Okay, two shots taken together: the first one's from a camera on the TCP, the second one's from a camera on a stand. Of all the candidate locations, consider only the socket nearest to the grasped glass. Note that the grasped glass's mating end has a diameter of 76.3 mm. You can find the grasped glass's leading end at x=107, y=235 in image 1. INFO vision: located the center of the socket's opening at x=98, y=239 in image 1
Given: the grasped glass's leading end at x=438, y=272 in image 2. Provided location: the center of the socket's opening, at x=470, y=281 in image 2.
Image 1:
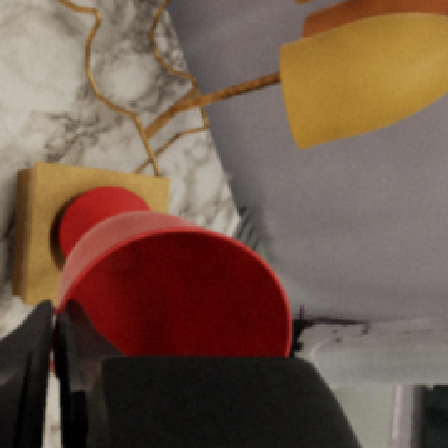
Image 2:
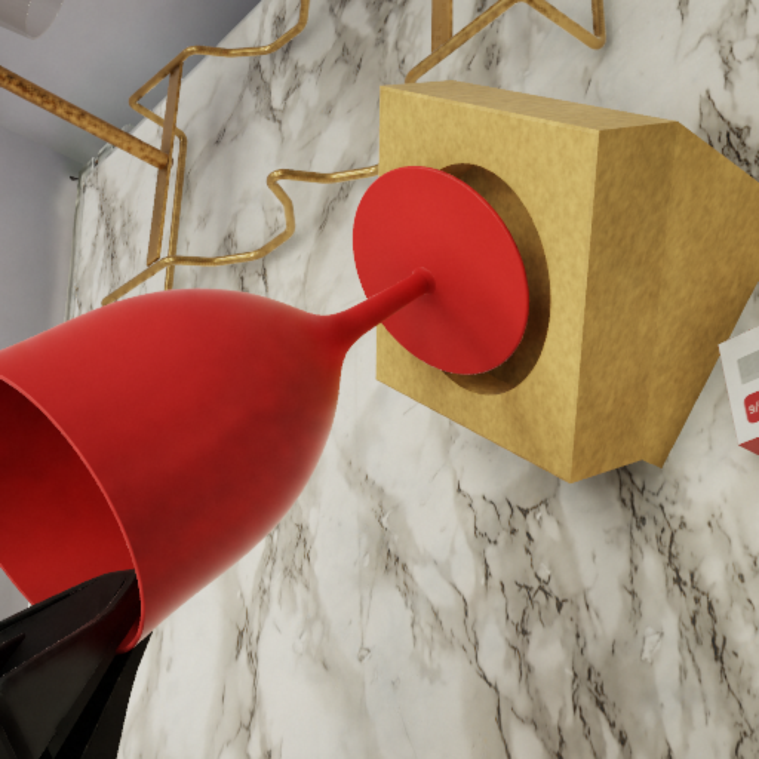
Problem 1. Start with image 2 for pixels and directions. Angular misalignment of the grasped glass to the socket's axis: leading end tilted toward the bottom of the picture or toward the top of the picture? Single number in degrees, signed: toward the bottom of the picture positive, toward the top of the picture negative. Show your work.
Leading end at x=438, y=272
50 mm back along its center line: x=340, y=330
If it were straight, that would be at x=314, y=295
The difference has a component of 39.2 px toward the bottom of the picture
At about 3.15 px/mm, that's 39.2 / 3.15 = 12.4 mm
Its tail end leans asin(12.4 / 50) = 14° that way, so its leading end points toward the top of the picture
So: -14

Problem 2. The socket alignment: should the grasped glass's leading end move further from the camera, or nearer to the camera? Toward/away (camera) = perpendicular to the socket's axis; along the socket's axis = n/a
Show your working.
Image 2: leading end at x=438, y=272, socket at x=470, y=281
Image 1: leading end at x=107, y=235, socket at x=98, y=239
Let g be the gap along the axis, d the offset away from image 2's camera, and s the offset downward in image 2
s ≈ -5.1 mm
In image 2 it looks 10.2 mm out along the axis: 0.79 g + 0.62 d = 10.2
In image 1 it looks -4.2 mm across the axis (down is positive): -0.94 d + 0.35 s = -4.2
Solving: g = 10.9 mm, d = 2.6 mm
So: nearer

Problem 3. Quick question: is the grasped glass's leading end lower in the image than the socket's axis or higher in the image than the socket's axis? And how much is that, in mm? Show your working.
Leading end at x=438, y=272, socket at x=470, y=281
Gap along the axis ≈ 11.0 mm
Pushed straight in, it lands at x=463, y=267
Its miss has a component of 14.6 px toward the top of the picture
Scale that way ≈ 2.88 px/mm
Offset = 14.6 / 2.88 = 5.1 mm
So: higher, 5.1 mm

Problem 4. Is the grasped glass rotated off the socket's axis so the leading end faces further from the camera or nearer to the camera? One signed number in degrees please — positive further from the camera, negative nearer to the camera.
9
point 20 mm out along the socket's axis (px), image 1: x=106, y=240
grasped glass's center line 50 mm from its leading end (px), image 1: x=118, y=253
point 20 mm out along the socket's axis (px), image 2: x=424, y=290
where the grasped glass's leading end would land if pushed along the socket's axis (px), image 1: x=103, y=234

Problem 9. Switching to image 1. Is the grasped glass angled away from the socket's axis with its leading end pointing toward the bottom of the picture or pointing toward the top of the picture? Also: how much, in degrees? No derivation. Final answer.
up, 13 degrees

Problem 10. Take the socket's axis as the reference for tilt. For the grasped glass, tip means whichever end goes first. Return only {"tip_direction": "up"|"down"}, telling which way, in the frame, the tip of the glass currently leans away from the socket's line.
{"tip_direction": "up"}
